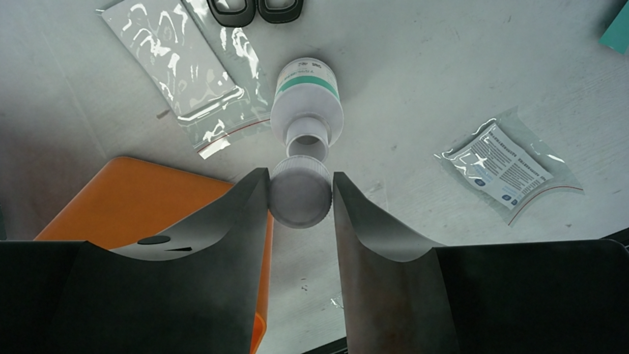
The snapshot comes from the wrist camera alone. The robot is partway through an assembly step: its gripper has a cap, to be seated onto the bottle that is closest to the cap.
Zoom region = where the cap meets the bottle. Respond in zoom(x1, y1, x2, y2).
zoom(230, 70, 400, 240)
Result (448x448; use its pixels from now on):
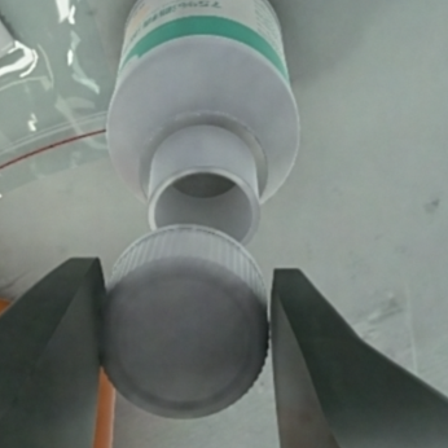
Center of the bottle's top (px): (203, 215)
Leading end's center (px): (186, 301)
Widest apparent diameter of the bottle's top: 114 px
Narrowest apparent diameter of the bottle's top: 97 px
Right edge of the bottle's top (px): (260, 216)
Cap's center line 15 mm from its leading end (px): (183, 330)
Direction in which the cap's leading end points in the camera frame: [0.00, -0.29, 0.96]
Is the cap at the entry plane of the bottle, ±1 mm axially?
No
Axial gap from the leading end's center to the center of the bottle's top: 30.4 mm
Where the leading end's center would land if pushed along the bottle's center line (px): (188, 214)
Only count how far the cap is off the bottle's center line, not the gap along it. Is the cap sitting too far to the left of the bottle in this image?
Yes
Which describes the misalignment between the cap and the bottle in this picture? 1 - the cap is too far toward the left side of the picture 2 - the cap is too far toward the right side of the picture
1
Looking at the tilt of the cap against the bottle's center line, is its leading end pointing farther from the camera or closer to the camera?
Farther
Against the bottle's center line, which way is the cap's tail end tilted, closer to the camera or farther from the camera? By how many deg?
17.4° closer
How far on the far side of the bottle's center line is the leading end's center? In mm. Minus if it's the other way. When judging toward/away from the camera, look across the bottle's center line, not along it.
-0.3
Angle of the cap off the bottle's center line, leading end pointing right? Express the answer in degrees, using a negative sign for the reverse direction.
+1.4
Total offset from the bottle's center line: 3.0 mm
